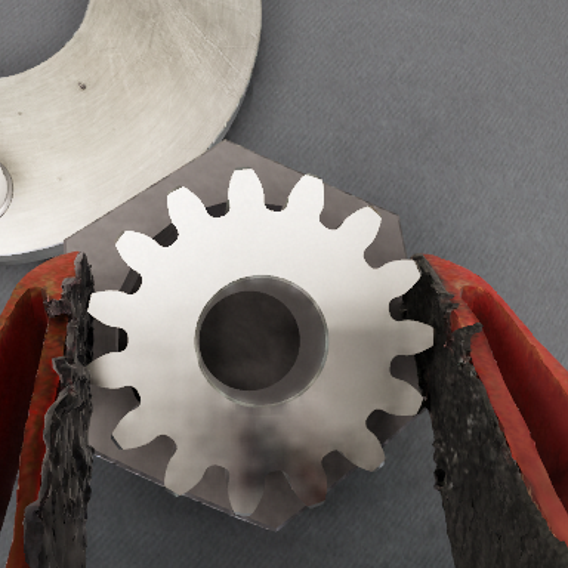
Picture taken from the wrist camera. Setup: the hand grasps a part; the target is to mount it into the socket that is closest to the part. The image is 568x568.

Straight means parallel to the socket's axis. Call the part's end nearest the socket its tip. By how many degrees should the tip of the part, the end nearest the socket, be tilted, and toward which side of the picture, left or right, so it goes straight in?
5° to the left
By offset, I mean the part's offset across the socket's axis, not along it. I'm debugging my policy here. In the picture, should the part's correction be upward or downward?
Upward
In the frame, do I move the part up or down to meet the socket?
up
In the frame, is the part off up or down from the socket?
down
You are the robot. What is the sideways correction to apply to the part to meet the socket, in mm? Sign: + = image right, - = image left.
+1.5 mm
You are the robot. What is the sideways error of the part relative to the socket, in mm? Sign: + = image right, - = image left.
-1.5 mm
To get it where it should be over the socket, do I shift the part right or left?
right
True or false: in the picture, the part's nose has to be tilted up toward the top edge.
False
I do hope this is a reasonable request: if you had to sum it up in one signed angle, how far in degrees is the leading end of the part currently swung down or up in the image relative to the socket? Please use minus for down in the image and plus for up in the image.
+11°
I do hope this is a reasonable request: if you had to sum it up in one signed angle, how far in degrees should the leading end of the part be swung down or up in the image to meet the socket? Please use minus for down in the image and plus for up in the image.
-11°
